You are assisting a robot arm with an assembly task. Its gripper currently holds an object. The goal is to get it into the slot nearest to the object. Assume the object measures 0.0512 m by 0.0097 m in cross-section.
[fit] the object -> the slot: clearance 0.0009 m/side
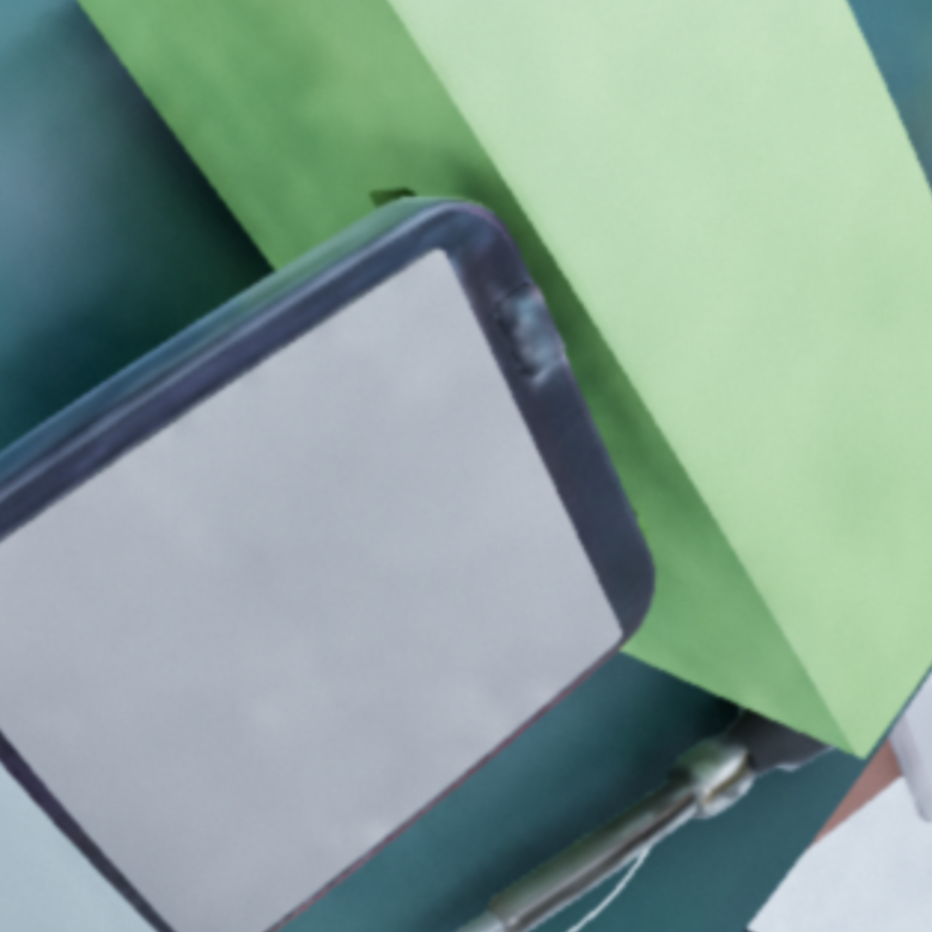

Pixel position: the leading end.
[573, 412]

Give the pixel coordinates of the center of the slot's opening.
[526, 386]

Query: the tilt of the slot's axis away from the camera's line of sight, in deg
69

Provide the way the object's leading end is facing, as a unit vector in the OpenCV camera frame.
[0.74, -0.54, 0.39]

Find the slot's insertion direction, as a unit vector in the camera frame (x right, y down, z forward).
[0.66, -0.67, 0.34]

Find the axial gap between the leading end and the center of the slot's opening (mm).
4.5

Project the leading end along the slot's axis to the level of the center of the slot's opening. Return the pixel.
[603, 380]

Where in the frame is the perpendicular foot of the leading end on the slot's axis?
[498, 414]

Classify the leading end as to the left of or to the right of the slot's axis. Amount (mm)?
5.2 mm right

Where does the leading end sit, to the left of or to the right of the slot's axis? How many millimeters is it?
5.2 mm right

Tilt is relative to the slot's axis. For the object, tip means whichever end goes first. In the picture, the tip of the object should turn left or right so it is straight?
left

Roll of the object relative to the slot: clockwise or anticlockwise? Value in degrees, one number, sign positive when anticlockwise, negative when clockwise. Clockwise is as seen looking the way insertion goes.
-1

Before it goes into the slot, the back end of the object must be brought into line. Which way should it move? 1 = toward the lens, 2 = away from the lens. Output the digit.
2

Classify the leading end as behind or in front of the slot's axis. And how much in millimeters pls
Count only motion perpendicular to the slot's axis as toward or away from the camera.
15.5 mm in front

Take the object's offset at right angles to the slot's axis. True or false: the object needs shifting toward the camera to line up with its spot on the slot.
False
